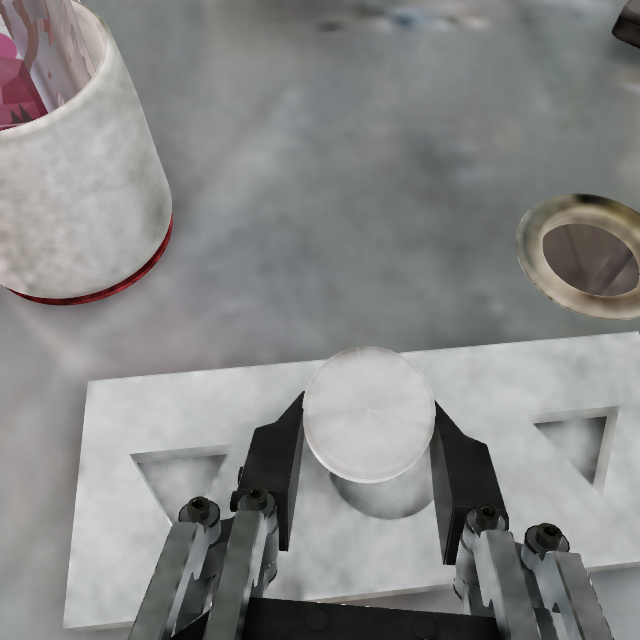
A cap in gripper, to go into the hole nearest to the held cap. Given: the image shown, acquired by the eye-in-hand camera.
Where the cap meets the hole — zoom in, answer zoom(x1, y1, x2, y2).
zoom(110, 270, 430, 590)
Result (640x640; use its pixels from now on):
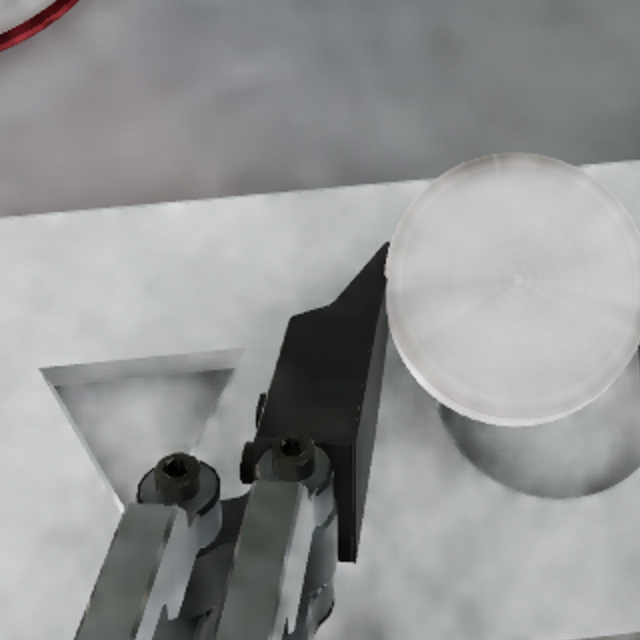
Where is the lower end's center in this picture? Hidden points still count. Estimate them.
(512, 295)
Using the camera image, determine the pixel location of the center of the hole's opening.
(551, 375)
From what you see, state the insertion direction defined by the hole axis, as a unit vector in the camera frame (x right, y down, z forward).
[-0.01, 0.51, 0.86]
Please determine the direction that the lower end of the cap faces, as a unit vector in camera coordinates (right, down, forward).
[0.03, 0.30, 0.95]
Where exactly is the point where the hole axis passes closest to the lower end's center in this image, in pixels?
(565, 336)
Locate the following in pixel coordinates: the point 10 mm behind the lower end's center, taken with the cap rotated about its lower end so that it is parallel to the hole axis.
(517, 273)
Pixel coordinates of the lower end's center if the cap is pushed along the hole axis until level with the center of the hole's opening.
(503, 336)
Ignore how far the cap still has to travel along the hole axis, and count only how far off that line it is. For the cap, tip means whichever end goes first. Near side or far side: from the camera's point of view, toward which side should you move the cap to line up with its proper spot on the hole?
Near side
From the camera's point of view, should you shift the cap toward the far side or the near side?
The near side
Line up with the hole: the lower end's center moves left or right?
right
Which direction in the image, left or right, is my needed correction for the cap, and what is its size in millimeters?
Right, 10.4 mm
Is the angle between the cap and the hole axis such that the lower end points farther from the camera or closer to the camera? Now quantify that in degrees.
13° farther
